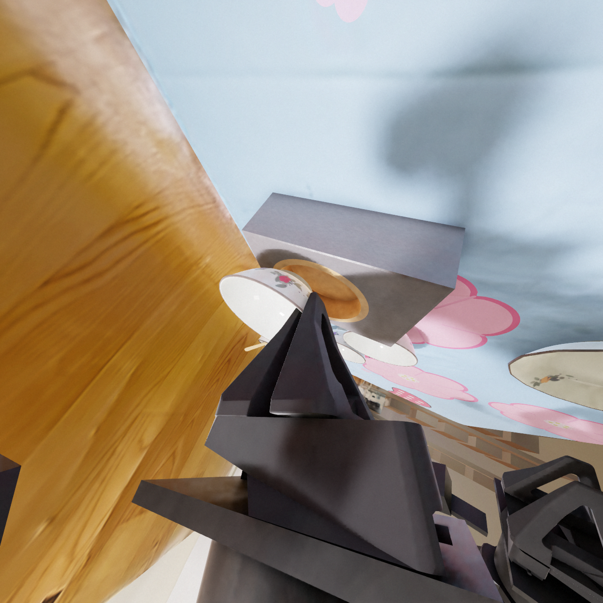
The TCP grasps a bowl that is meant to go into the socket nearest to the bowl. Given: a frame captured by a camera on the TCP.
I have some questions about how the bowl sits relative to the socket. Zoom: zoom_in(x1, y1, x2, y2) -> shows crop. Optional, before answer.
zoom_in(190, 150, 430, 390)
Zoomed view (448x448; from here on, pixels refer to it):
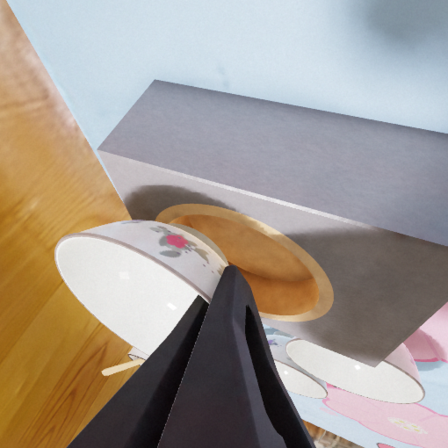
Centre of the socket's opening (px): (237, 271)
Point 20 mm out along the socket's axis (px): (219, 307)
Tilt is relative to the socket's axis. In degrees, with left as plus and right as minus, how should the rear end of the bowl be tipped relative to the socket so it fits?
-4°
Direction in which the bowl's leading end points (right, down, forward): [0.46, -0.73, 0.51]
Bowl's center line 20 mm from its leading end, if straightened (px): (170, 292)
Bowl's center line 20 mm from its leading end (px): (168, 288)
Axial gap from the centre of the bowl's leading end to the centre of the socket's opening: 5.6 mm
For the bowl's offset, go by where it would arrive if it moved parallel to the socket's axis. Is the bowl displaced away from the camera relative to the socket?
No
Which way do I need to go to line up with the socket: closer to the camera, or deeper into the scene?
Deeper into the scene.
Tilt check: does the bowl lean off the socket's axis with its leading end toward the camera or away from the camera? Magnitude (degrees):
Away, 9°
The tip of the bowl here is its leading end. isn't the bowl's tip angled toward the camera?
no
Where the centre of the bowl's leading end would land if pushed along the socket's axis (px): (196, 247)
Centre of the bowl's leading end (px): (191, 256)
